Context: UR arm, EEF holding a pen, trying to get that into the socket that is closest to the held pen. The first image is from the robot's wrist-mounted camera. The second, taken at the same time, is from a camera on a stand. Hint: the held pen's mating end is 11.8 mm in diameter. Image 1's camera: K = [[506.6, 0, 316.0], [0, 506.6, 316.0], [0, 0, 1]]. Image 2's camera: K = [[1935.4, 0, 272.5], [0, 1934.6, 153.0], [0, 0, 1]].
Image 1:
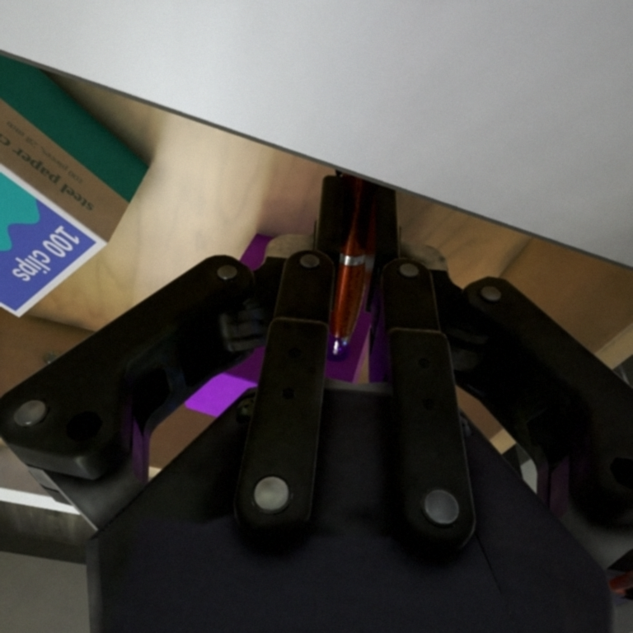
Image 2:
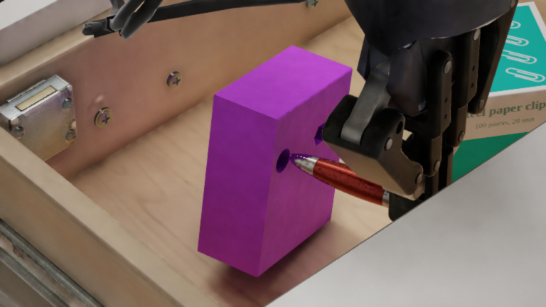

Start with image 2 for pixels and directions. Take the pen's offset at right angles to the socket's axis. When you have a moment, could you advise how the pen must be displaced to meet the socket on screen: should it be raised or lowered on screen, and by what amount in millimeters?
Lowered, 3.0 mm
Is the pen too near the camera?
Yes
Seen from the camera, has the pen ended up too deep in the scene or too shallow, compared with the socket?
Too shallow
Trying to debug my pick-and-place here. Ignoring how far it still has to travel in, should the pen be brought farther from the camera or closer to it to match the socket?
Farther
